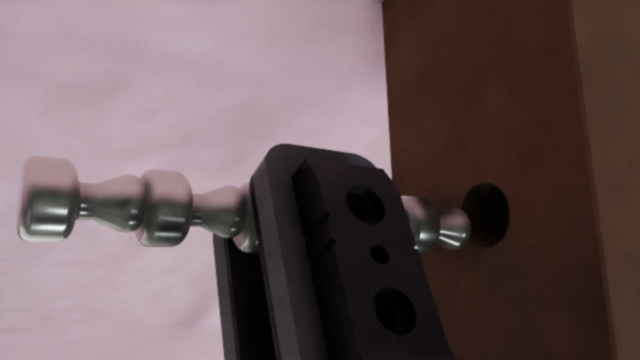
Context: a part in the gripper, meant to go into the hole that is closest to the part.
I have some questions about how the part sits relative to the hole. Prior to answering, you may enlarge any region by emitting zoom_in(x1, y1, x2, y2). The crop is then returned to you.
zoom_in(380, 130, 550, 300)
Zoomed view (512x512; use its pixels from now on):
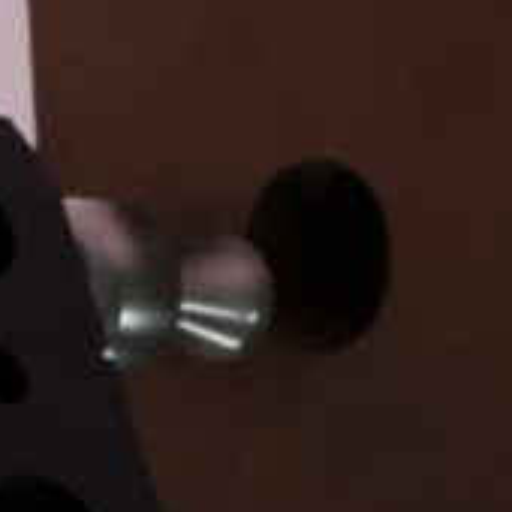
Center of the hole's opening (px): [312, 257]
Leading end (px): [239, 297]
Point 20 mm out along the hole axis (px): [82, 244]
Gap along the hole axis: 4.9 mm
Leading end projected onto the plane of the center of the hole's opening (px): [291, 299]
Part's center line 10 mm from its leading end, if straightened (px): [124, 292]

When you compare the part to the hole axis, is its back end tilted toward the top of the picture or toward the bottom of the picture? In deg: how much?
0.2° up

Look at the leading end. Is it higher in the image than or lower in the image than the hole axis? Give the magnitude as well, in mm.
3.0 mm lower

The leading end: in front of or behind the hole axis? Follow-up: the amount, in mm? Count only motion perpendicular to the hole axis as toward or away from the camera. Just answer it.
1.9 mm behind
